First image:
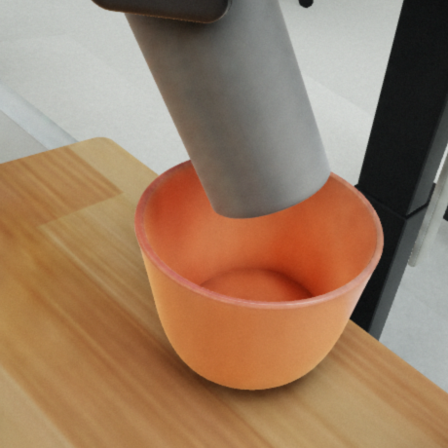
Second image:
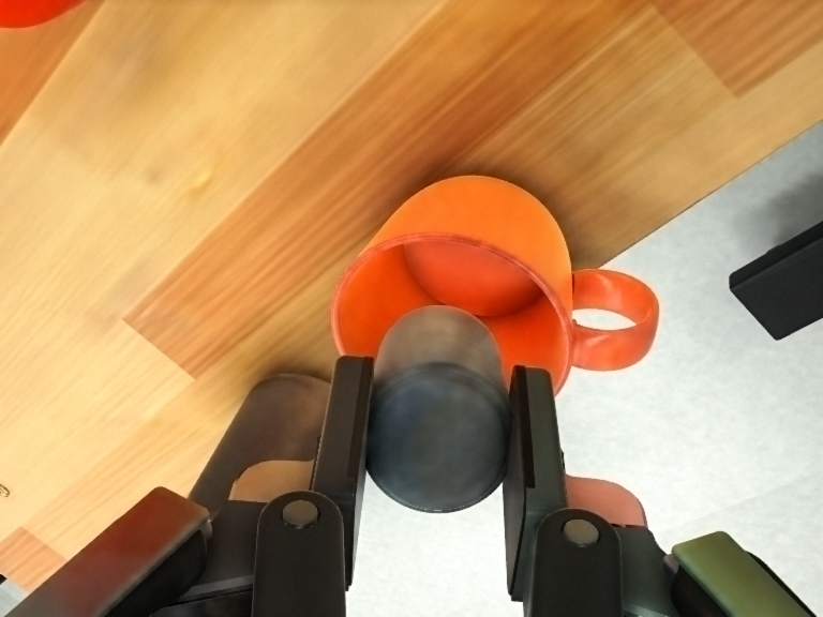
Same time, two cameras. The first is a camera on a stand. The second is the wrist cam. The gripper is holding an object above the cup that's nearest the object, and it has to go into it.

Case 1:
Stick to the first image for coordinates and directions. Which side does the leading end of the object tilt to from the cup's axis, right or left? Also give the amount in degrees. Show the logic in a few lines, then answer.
Leading end at [272, 188]
30 mm back along its center line: [222, 55]
If it were straight, that would be at [288, 61]
The difference has a component of 68.3 px left
At about 5.29 px/mm, that's 68.3 / 5.29 = 12.9 mm
Its back end leans asin(12.9 / 30) = 25° that way, so its leading end points right
Answer: 25 deg right

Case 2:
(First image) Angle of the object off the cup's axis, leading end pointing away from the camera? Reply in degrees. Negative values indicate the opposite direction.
-11
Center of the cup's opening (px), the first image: [266, 216]
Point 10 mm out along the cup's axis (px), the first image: [270, 182]
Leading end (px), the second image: [438, 365]
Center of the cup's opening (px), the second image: [448, 340]
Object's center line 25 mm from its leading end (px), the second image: [438, 396]
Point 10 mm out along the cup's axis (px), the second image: [439, 366]
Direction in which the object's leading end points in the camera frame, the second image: [0.03, -0.20, 0.98]
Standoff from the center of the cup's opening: 8.7 mm
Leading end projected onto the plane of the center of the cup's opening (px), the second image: [447, 341]
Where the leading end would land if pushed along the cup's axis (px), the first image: [268, 217]
